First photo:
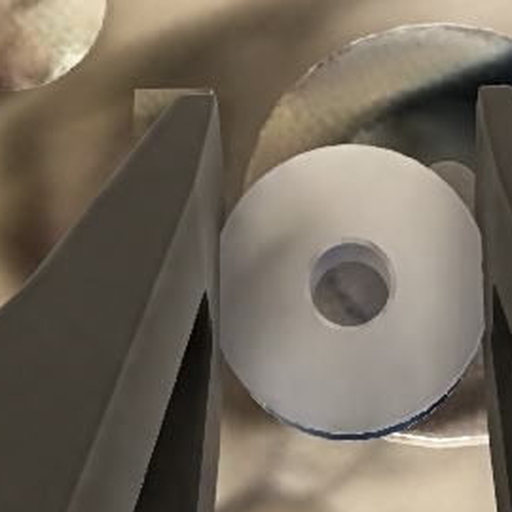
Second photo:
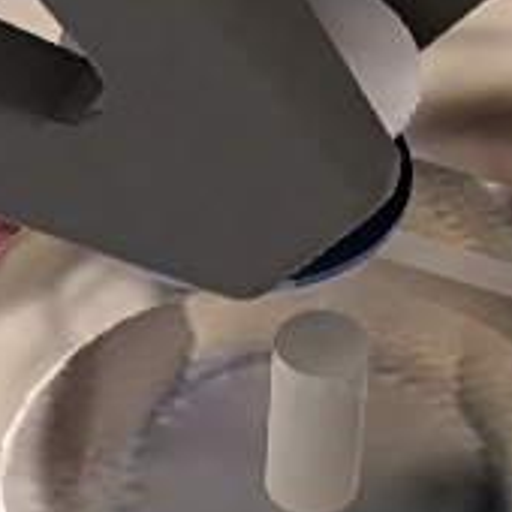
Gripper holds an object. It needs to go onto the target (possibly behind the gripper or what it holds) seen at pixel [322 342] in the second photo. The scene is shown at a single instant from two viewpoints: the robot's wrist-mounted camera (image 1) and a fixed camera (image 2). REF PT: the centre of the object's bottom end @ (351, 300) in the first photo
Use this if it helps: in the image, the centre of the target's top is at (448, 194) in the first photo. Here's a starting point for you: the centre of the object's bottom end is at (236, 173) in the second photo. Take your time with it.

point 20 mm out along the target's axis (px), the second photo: (340, 83)
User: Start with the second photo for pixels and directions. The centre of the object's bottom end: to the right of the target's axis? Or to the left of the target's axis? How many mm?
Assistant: left, 6 mm
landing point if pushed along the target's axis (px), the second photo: (234, 214)
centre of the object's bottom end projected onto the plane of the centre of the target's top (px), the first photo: (351, 306)
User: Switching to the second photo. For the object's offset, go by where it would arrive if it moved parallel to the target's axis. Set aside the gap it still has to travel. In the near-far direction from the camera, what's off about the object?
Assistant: It's too far from the camera.
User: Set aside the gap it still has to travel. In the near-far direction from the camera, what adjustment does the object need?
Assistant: Move it nearer the camera.
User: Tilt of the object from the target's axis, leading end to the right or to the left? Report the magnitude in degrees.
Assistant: right, 0.2°
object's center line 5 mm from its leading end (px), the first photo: (350, 291)
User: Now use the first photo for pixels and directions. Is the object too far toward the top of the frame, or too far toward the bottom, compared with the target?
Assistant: Too far toward the bottom
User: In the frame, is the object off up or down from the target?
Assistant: down
